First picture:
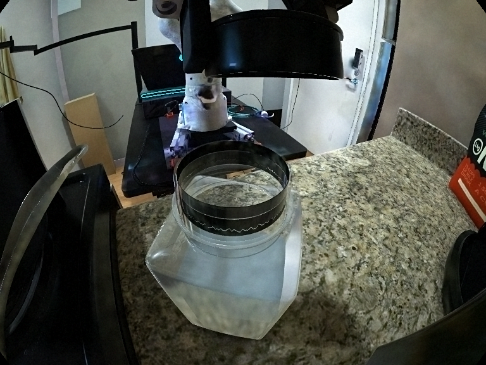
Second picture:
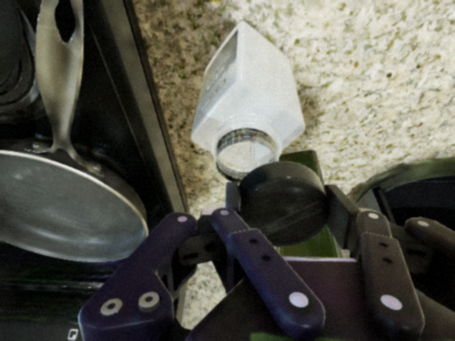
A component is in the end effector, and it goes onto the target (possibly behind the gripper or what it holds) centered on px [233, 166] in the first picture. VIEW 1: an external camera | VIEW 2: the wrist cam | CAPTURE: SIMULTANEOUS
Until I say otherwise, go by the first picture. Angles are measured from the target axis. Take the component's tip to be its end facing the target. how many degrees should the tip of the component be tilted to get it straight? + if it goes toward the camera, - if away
-10.7°
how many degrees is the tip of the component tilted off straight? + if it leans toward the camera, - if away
+10.7°
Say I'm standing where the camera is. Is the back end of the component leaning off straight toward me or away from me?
Away
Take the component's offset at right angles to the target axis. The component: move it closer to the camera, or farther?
Closer
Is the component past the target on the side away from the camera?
Yes
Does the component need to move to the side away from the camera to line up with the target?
No
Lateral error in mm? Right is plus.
14 mm
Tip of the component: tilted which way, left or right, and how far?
4.3° to the right
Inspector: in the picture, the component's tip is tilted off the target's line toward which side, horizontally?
Right
